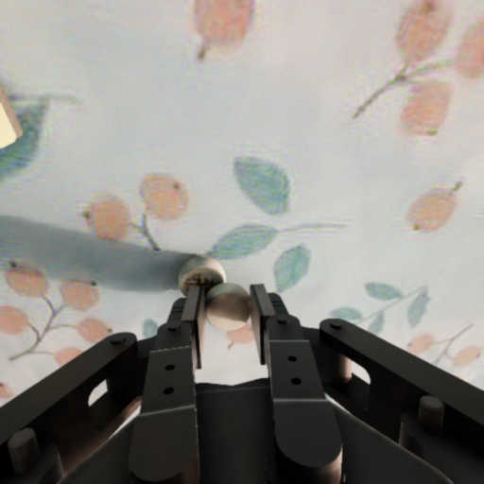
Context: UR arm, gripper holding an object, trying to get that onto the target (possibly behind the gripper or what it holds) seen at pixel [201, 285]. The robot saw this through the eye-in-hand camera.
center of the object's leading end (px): (227, 300)
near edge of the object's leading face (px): (228, 281)
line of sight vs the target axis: 38°
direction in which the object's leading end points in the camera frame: [-0.07, -0.41, 0.91]
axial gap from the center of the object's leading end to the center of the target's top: 2.1 mm
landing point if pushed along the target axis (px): (227, 298)
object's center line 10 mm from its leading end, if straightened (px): (228, 314)
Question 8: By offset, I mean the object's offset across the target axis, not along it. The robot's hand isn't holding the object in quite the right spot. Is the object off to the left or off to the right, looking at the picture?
It's off to the right.
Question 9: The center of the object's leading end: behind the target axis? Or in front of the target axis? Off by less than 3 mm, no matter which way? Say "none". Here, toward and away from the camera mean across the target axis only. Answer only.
behind
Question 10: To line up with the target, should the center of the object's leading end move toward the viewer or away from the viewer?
toward
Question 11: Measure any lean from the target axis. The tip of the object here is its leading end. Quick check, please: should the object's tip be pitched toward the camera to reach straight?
Yes
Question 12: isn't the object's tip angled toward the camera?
no
